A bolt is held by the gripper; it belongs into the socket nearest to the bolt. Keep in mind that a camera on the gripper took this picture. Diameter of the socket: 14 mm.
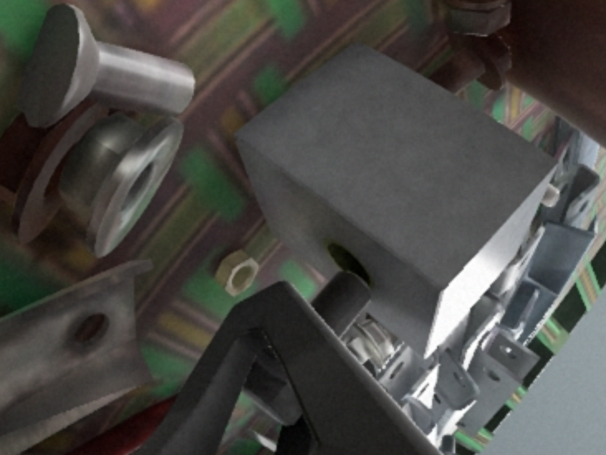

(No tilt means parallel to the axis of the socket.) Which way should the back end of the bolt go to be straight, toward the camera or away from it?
Away from the camera, by 4°.

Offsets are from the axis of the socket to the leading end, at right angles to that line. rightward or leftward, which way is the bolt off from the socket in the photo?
rightward

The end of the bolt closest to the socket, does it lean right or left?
It leans left.

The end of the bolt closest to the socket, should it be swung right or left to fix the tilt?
It should be swung right.

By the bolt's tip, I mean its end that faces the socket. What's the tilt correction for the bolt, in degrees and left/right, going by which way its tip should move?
4° right
